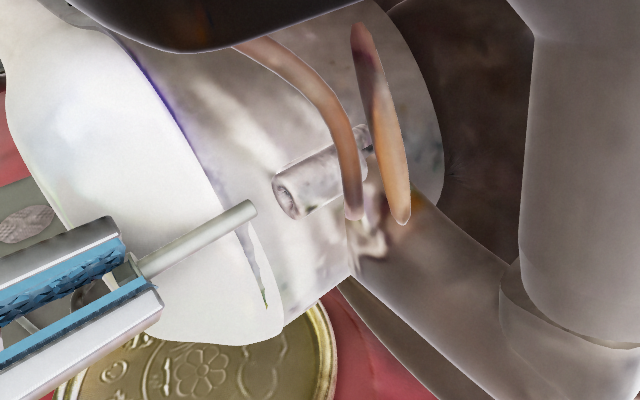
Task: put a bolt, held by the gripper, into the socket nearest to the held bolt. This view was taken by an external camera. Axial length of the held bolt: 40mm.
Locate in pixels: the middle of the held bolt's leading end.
(253, 206)
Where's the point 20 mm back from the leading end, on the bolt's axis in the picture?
(191, 242)
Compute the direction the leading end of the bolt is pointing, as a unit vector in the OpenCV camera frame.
[0.80, -0.49, 0.35]
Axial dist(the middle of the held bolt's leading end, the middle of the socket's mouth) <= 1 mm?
no
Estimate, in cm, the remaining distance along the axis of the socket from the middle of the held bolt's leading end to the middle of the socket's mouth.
0.71 cm
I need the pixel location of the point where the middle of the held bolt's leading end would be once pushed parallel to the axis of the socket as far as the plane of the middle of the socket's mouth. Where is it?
(273, 196)
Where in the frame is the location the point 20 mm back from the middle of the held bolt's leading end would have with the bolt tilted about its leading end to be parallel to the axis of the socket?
(190, 240)
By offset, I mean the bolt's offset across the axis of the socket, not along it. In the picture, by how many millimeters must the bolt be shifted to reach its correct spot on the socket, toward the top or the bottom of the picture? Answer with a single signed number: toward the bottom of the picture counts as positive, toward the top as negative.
+2.4 mm
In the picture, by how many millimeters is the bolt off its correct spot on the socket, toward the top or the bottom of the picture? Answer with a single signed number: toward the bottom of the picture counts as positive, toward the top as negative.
-2.4 mm
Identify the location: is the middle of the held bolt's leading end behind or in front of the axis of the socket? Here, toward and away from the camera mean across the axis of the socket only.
behind
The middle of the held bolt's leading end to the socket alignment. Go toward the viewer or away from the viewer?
toward
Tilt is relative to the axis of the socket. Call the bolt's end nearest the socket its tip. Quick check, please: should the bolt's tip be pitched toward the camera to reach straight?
No
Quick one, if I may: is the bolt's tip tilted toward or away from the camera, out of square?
Toward
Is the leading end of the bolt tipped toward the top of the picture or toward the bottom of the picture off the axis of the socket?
up
